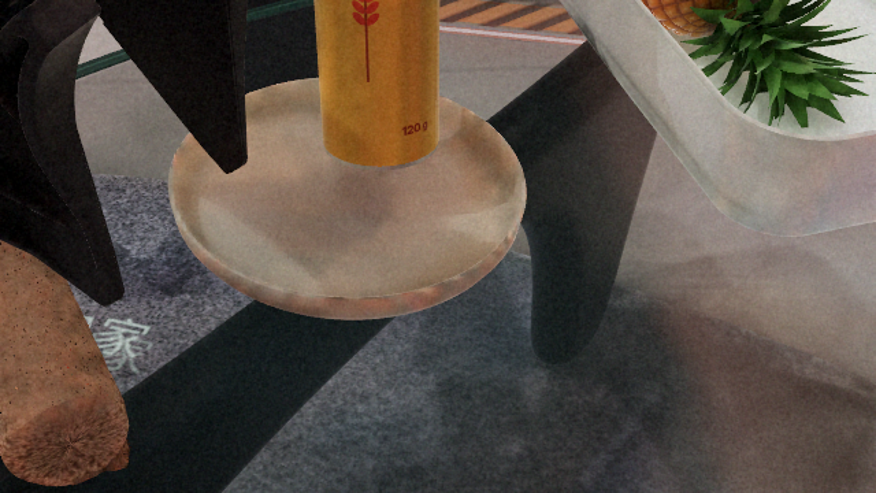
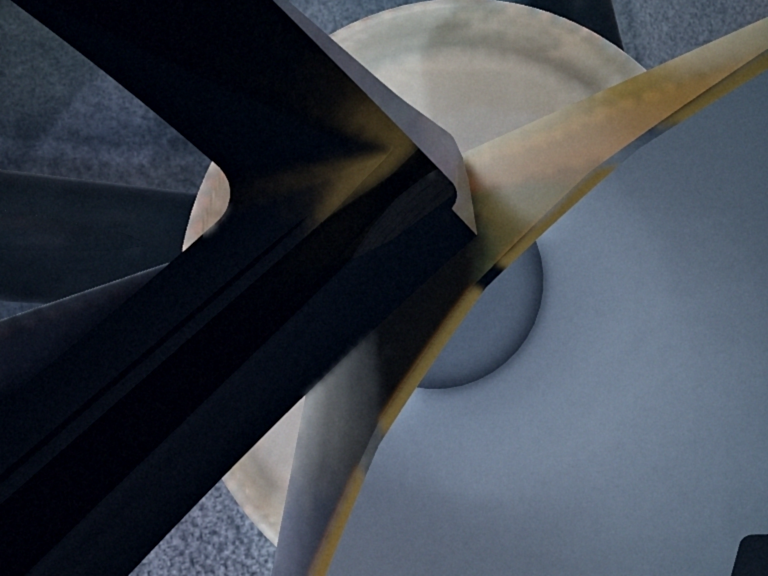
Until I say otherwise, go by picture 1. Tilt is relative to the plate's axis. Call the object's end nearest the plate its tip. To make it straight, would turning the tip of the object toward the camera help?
No

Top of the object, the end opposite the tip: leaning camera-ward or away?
Away

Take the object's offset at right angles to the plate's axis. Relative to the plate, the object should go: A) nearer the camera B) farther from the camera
A

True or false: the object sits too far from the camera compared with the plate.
True

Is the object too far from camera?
Yes

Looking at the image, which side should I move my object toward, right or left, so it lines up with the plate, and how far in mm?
Left, 18.5 mm

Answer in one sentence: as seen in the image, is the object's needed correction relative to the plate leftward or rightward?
Its needed correction is leftward.

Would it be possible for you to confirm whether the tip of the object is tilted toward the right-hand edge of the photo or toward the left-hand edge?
It is tilted toward the right-hand edge.

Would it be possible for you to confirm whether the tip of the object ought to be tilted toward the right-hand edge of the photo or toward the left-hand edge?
It ought to be tilted toward the left-hand edge.
